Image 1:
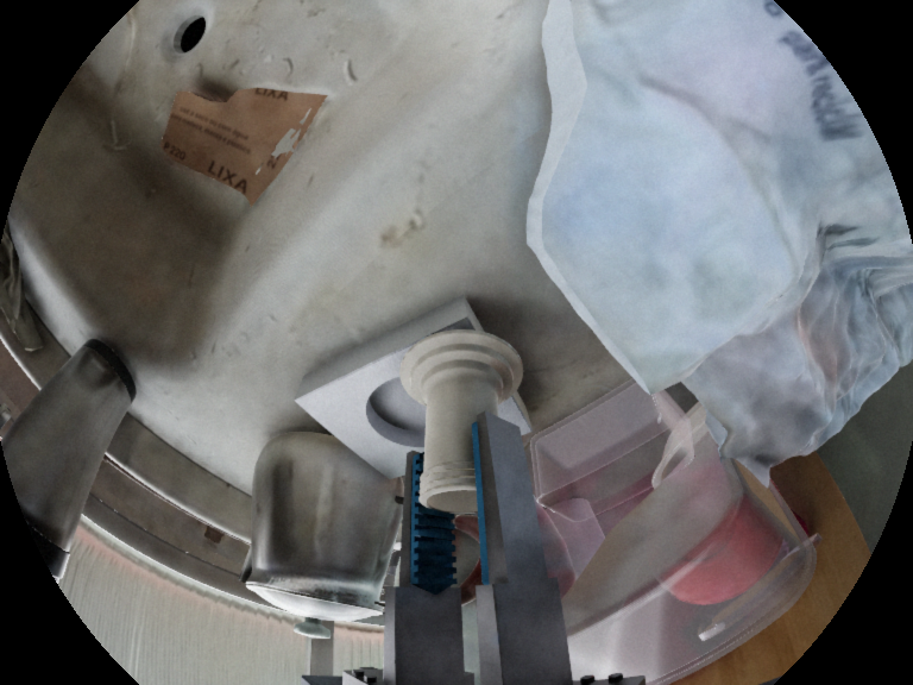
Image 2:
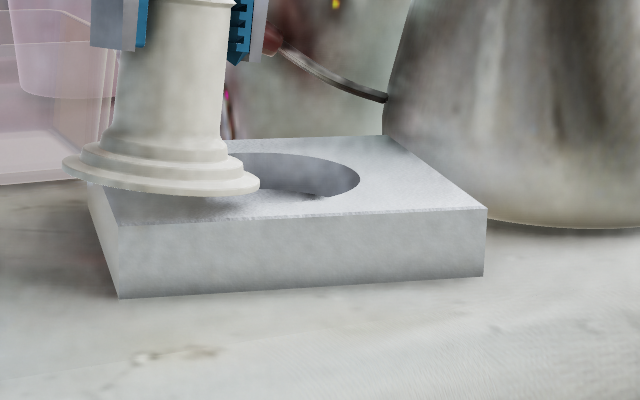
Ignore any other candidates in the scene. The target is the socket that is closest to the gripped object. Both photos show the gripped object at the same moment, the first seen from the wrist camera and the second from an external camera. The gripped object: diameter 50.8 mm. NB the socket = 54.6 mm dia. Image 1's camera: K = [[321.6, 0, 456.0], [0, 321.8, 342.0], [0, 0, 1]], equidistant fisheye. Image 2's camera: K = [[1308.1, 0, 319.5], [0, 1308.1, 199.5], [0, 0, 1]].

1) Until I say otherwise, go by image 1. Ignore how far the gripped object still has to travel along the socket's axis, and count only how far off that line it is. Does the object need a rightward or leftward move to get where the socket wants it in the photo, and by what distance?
Leftward, 19 mm
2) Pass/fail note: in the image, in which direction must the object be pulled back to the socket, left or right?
Left
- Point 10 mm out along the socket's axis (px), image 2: [262, 140]
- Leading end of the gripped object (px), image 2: [161, 177]
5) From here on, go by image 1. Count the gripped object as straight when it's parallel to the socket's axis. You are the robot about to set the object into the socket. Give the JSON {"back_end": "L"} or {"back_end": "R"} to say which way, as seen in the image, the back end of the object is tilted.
{"back_end": "L"}
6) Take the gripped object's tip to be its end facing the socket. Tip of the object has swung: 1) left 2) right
2
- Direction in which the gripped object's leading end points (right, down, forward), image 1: [-0.01, -0.69, 0.73]
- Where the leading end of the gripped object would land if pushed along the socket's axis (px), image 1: [460, 366]
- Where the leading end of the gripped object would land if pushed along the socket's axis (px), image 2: [161, 198]
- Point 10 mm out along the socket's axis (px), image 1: [421, 431]
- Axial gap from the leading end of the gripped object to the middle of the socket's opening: 6 mm
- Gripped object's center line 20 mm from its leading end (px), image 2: [169, 100]
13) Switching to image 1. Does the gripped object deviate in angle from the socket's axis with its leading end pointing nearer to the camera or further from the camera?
Nearer
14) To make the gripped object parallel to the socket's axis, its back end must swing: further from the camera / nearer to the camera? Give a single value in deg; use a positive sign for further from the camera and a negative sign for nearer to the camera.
-7
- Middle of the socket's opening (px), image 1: [421, 415]
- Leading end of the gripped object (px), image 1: [461, 375]
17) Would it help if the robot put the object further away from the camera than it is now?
Yes
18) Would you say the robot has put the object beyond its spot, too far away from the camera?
No
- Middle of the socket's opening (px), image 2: [261, 175]
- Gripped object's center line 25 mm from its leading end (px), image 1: [462, 427]
